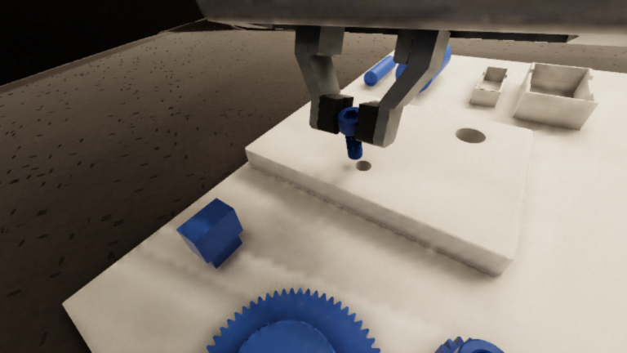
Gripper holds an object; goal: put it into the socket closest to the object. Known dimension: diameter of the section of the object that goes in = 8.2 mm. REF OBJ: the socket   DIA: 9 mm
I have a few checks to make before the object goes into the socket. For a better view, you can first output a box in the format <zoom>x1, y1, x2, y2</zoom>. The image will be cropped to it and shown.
<zoom>320, 100, 420, 200</zoom>
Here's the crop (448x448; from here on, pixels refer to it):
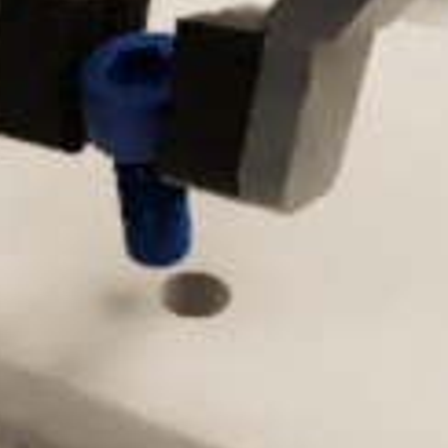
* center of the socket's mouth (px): [193, 293]
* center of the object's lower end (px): [159, 246]
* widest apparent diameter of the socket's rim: 73 px
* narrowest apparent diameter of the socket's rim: 45 px
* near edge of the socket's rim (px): [192, 317]
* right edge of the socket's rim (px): [230, 295]
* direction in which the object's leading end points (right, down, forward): [0.20, 0.61, 0.77]
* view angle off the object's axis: 43°
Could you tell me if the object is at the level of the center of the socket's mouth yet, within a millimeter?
no
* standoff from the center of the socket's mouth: 6 mm
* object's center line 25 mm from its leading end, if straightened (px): [166, 67]
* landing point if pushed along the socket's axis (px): [157, 280]
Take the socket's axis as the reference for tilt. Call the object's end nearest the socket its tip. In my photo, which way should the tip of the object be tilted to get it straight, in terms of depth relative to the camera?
Toward the camera
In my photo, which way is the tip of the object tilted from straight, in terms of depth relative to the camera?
Away from the camera
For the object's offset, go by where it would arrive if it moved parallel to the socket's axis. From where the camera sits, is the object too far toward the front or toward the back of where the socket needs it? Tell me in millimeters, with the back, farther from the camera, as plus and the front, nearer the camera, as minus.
+2 mm
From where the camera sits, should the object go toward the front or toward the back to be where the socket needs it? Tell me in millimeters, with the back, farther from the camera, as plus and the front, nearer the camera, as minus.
-2 mm
